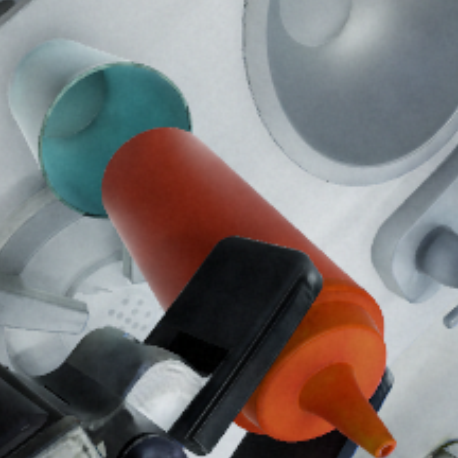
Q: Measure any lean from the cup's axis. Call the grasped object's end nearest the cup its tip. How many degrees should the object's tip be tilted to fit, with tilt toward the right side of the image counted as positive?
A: -4.3°
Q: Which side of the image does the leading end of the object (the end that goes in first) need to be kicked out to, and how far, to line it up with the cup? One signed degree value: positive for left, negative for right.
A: 4.3°
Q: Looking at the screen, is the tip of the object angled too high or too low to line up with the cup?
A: Too high
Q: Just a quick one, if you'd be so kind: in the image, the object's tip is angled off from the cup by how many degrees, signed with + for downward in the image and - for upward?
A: -3.1°
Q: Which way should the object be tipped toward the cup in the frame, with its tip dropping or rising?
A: dropping
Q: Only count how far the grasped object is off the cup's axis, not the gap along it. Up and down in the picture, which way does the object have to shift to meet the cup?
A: Up
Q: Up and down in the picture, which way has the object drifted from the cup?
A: Down
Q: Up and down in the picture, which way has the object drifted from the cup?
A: Down
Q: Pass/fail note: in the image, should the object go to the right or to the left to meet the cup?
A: To the left
